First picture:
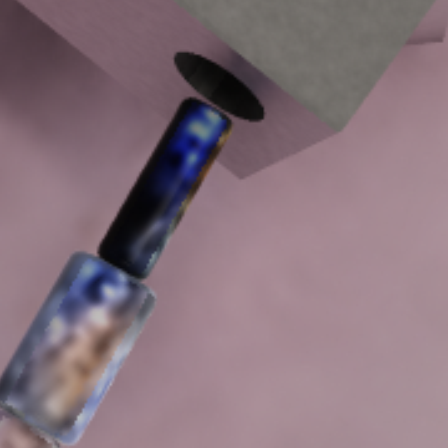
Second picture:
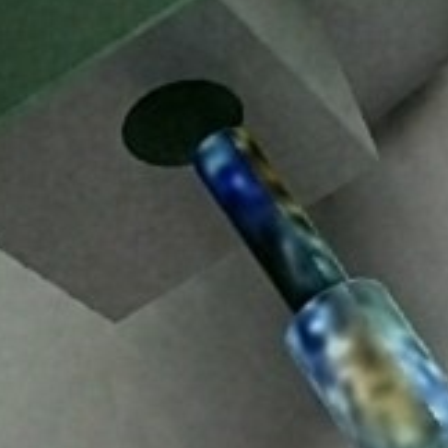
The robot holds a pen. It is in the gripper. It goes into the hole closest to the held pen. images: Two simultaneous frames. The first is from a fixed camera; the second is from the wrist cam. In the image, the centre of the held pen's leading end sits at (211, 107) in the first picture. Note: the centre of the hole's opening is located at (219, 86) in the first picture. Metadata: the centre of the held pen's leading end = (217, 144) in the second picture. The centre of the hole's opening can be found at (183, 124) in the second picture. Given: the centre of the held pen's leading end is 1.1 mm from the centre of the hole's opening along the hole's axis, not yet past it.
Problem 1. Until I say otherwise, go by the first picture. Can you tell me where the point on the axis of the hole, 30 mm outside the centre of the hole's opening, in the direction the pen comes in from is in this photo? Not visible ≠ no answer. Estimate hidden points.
(53, 316)
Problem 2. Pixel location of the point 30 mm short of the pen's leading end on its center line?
(65, 363)
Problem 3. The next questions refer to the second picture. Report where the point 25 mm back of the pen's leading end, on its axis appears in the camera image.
(365, 361)
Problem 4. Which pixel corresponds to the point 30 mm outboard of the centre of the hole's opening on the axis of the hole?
(288, 396)
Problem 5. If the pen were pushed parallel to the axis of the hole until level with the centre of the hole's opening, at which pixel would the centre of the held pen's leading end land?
(213, 135)
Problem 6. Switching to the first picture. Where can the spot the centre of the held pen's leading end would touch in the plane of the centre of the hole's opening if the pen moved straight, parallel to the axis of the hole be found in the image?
(218, 98)
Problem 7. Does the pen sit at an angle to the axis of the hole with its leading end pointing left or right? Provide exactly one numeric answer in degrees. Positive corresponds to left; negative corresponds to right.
6.1
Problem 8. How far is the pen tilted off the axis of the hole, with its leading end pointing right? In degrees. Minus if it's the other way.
-6.1
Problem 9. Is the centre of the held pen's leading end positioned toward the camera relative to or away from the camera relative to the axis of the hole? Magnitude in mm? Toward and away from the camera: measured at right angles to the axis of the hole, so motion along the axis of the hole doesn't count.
away, 3 mm
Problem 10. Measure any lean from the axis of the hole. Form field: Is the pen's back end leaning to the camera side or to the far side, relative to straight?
The back end leans 13.9° to the far side.
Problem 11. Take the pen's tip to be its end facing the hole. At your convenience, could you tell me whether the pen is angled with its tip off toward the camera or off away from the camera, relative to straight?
Toward
